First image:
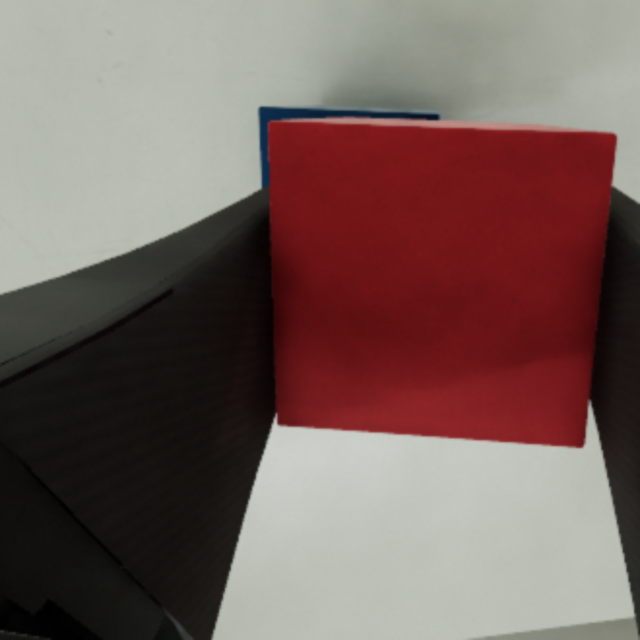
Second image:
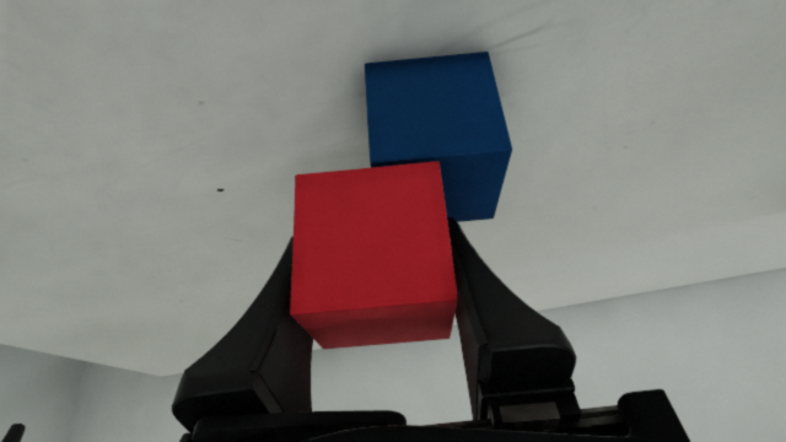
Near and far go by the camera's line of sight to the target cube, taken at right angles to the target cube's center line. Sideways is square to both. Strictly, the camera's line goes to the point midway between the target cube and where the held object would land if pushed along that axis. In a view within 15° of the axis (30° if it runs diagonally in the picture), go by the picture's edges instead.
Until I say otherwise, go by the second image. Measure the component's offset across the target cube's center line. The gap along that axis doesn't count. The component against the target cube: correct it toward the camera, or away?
away

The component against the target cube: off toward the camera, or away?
toward the camera

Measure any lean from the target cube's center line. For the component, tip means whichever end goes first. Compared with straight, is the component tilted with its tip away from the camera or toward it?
It's tilted with its tip toward the camera.

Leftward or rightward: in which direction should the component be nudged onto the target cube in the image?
Rightward
